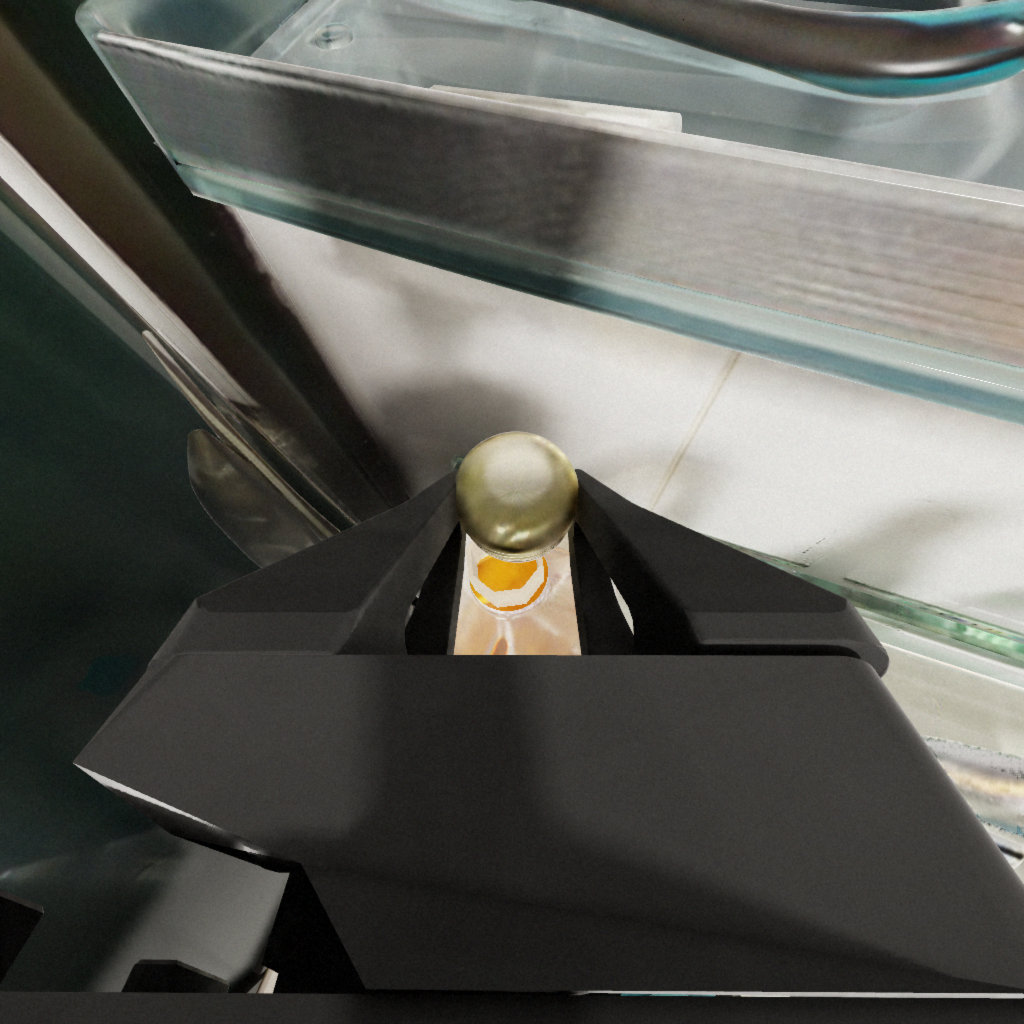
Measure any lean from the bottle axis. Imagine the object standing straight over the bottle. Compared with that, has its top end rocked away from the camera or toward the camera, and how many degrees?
Toward the camera, 14.6 degrees.
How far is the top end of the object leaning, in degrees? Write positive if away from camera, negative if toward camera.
-14.6°
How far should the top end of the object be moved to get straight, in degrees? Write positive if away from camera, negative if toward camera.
+14.6°
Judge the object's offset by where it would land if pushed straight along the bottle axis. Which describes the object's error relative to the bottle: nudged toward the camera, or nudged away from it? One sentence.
It's nudged away from the camera.
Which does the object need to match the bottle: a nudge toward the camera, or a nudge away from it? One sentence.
It needs a nudge toward the camera.
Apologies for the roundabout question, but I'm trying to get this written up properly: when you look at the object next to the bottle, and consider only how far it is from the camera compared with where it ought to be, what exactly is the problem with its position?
It's too far from the camera
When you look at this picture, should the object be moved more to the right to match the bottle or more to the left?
left
